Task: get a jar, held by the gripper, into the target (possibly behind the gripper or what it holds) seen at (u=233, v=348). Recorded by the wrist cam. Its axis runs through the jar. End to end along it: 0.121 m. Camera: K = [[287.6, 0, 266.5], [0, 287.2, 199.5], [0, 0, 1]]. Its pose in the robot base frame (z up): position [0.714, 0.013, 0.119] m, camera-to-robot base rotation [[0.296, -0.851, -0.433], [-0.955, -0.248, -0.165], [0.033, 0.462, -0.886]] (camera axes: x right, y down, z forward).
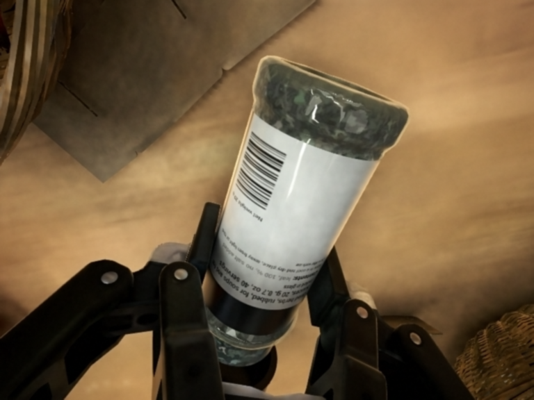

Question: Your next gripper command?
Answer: Tilt the jar's back end 2 degrees farther from the camera, pivoting on its leading end. Move the jar 2.8 mm right. Then guide it straight in.

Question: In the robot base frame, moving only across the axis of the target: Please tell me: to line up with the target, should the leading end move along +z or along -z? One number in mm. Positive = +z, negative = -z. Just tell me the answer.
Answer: 0.6

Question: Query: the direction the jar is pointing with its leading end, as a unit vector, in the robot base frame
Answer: [-1.00, 0.01, -0.04]

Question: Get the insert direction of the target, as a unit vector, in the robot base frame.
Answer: [-1.00, 0.00, 0.00]

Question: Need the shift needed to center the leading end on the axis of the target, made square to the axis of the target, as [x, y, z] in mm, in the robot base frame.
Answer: [0.0, -2.8, 0.6]

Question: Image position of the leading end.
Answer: x=235, y=325

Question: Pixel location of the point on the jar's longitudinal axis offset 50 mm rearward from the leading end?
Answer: x=266, y=251

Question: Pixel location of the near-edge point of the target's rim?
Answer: x=218, y=387

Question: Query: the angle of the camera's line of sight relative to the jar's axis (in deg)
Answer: 38 degrees

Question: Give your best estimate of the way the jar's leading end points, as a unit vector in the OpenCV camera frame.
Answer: [-0.31, 0.83, 0.47]

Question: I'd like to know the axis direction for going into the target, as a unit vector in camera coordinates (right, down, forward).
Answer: [-0.30, 0.85, 0.43]

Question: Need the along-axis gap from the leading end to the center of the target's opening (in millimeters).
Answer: 16.9 mm

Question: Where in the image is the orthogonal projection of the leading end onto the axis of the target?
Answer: x=241, y=327

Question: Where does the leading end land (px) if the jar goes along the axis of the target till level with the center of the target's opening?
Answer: x=228, y=346
